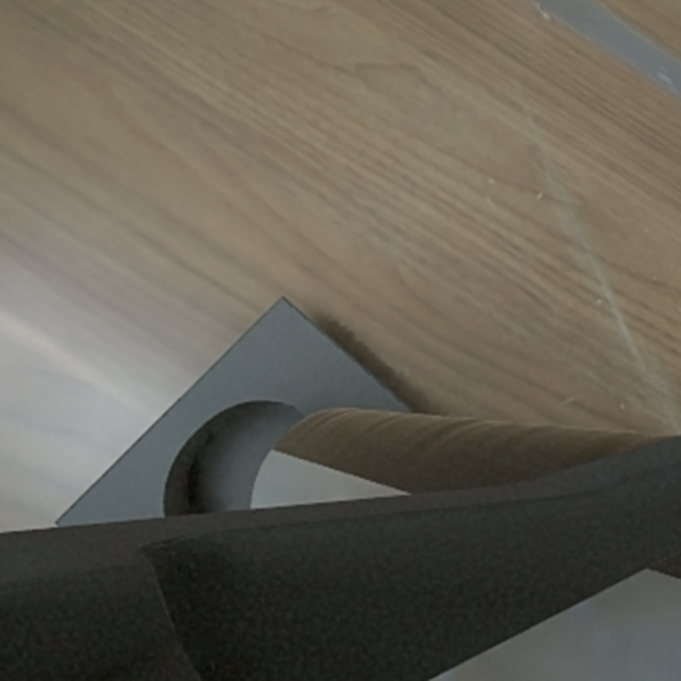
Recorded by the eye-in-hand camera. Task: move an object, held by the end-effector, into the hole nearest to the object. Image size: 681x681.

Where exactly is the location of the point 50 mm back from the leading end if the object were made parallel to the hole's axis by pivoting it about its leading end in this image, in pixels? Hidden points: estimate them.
(338, 517)
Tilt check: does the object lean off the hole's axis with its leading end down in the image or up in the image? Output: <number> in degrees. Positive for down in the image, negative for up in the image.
-2.8
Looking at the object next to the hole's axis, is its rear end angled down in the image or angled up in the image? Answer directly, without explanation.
down
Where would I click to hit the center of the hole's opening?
(255, 489)
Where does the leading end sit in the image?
(333, 492)
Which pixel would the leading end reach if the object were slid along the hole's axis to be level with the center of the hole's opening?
(333, 489)
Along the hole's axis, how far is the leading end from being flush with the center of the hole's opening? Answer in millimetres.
Hard to tell from nearly end-on: roughly 0 to 16 mm. A look from the side would settle it.
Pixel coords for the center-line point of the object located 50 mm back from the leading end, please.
(414, 525)
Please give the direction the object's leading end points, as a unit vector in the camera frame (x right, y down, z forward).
[-0.55, 0.16, 0.82]
